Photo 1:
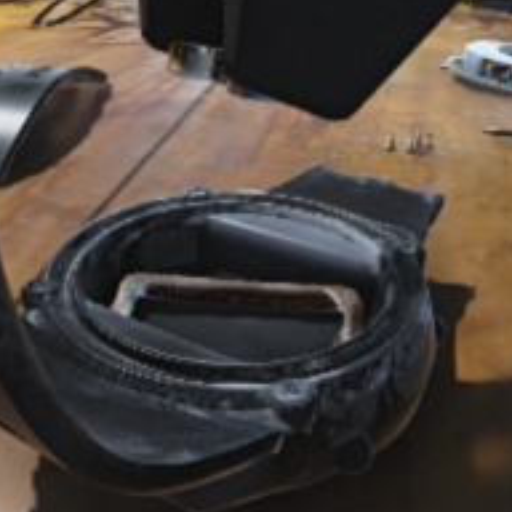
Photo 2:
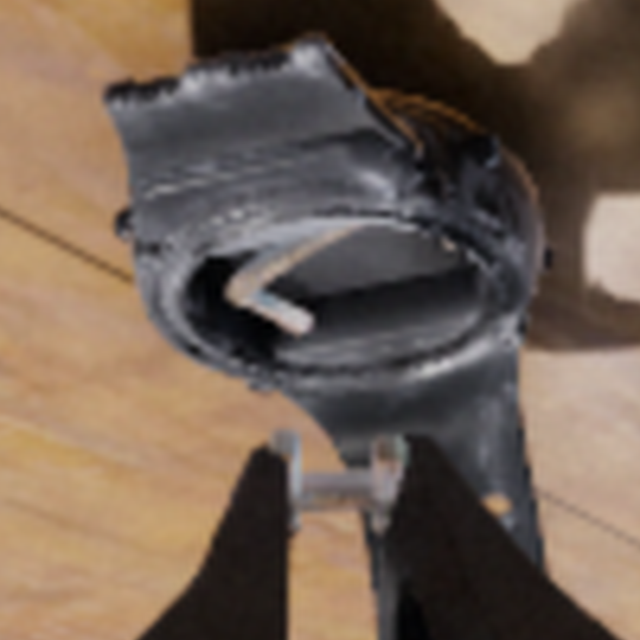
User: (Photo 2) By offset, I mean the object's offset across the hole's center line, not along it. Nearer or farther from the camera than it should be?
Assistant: nearer

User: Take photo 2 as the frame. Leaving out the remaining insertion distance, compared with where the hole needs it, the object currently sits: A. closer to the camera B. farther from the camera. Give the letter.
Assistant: A

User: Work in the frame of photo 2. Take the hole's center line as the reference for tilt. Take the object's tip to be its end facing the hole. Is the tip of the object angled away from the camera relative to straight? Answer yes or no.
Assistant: yes

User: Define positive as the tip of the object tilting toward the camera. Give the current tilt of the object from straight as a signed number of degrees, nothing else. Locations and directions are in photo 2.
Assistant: -15
